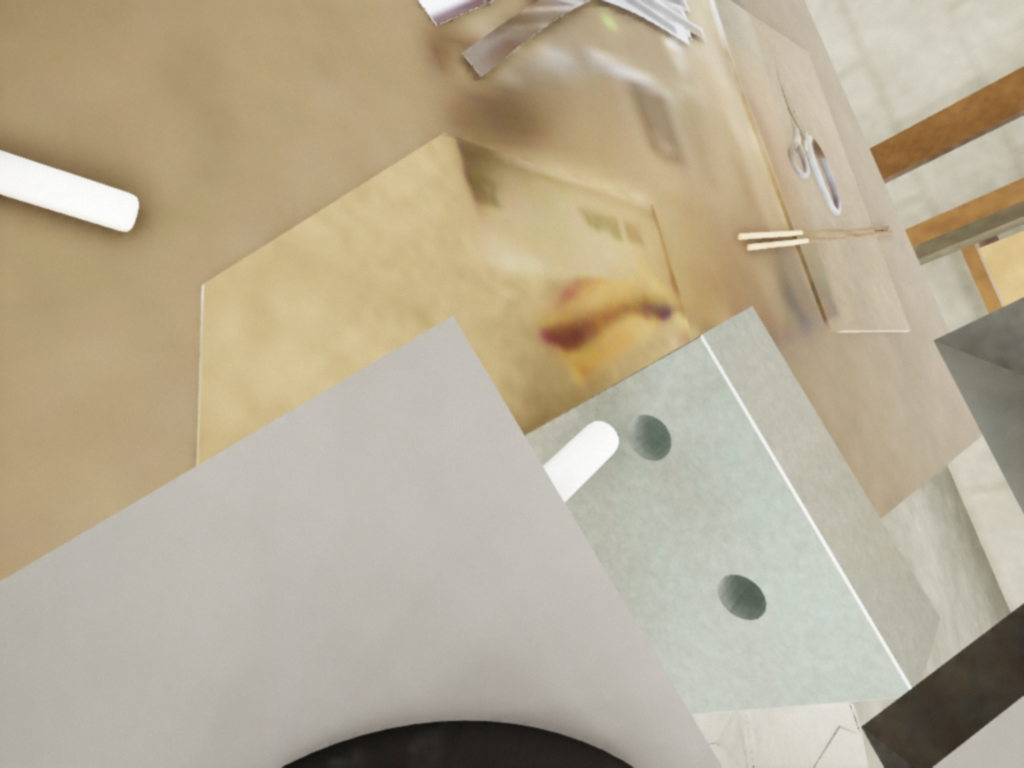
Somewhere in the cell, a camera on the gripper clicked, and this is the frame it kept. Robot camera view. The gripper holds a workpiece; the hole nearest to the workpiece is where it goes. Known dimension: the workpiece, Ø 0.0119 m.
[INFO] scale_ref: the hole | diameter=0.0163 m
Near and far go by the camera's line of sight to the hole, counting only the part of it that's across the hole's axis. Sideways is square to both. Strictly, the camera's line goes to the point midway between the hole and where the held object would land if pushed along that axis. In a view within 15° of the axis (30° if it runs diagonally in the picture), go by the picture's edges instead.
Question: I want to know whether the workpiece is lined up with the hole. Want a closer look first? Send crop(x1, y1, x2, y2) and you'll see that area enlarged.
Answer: crop(540, 350, 710, 520)
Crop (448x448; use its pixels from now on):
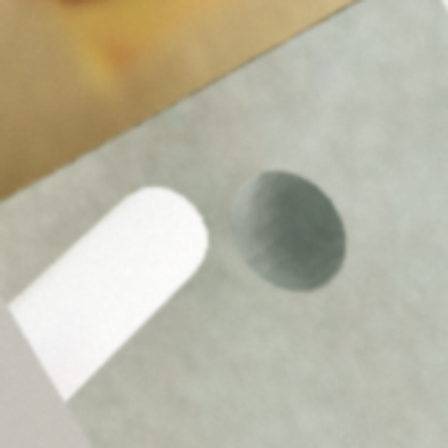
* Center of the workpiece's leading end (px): (170, 224)
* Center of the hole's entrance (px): (287, 231)
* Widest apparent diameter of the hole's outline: 131 px
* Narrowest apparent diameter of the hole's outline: 104 px
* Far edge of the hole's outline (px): (244, 260)
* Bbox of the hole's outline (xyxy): [230, 170, 345, 292]
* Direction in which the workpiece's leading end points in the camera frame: [0.59, -0.42, 0.69]
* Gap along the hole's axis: 16.8 mm
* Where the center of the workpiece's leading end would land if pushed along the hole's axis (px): (238, 179)
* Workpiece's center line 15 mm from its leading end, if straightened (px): (102, 269)
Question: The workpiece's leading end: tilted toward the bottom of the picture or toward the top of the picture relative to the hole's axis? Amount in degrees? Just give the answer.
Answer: 6.9° up
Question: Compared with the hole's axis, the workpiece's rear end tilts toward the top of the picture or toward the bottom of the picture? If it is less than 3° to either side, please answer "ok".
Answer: Down
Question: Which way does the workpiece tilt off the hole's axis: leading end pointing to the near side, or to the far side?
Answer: Near side
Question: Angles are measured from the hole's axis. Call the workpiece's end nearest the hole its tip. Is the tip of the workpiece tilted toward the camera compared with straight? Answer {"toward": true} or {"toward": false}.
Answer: {"toward": true}
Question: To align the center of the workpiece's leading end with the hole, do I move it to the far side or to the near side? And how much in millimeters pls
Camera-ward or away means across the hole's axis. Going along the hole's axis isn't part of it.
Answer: 1.3 mm to the near side
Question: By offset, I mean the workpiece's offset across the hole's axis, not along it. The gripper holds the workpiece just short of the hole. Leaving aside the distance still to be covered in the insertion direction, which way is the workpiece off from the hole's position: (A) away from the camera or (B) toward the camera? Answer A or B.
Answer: A
